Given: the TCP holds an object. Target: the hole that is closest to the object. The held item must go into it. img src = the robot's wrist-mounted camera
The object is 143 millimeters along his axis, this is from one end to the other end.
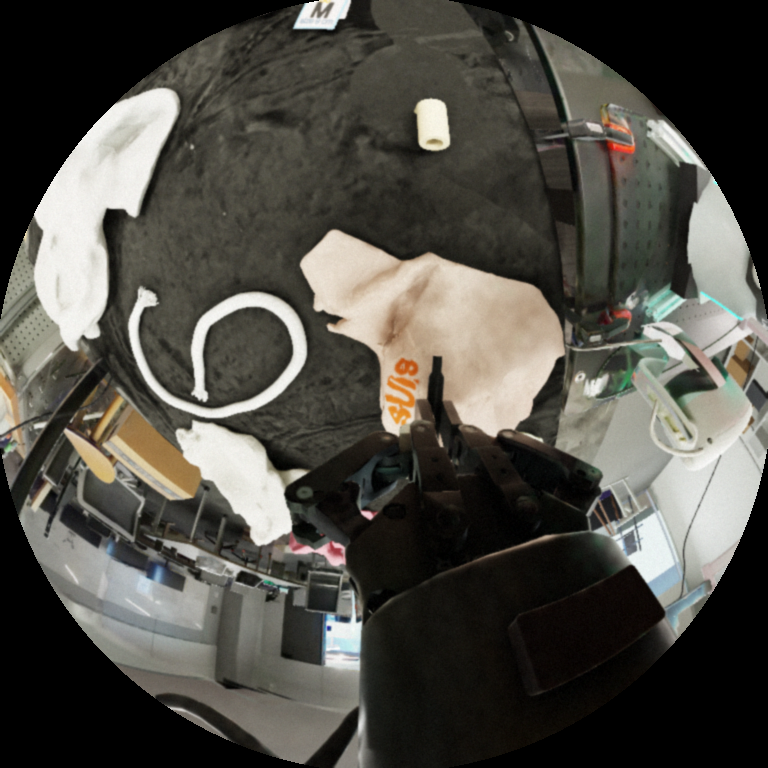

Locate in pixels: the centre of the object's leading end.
(437, 355)

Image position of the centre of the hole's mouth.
(434, 143)

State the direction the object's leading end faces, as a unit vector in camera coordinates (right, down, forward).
[0.01, -0.96, -0.27]

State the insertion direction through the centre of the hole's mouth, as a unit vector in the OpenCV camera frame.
[-0.01, -0.95, -0.32]

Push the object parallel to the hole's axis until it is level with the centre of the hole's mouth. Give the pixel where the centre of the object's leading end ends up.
(434, 138)

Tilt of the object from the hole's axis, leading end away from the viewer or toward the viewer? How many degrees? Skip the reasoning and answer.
Away, 3.3°

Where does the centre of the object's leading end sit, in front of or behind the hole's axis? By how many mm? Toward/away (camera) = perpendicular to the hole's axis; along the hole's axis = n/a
In front, 6 mm

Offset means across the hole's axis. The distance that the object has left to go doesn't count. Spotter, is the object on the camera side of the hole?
Yes
